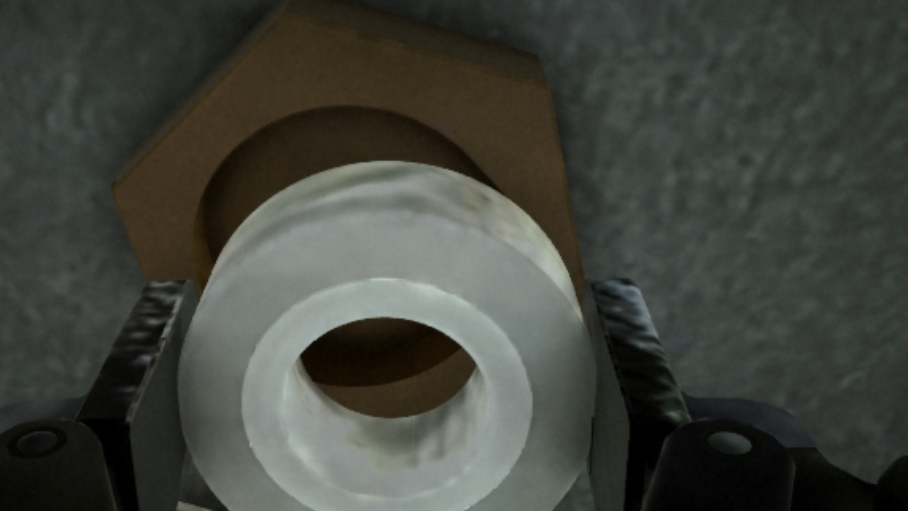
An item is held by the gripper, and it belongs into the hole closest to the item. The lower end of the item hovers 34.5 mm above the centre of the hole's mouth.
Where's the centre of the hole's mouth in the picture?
(355, 255)
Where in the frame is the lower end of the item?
(396, 338)
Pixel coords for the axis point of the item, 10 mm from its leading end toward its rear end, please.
(395, 372)
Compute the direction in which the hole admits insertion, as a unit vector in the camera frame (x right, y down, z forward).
[0.05, -0.47, 0.88]
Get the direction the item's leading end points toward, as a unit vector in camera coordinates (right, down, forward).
[0.06, -0.42, 0.90]
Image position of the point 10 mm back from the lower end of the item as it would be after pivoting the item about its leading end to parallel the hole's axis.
(396, 376)
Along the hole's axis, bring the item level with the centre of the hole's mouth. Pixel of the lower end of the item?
(396, 234)
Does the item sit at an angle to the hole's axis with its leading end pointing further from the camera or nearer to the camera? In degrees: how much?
3° further
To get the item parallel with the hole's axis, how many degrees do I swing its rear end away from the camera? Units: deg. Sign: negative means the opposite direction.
3
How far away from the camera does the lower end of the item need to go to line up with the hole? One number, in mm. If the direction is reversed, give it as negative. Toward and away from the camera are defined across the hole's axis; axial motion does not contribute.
4
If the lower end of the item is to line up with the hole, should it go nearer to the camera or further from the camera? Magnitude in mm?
4 mm further
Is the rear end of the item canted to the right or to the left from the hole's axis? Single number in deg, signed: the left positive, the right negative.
1
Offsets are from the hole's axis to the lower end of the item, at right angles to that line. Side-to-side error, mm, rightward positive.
7 mm
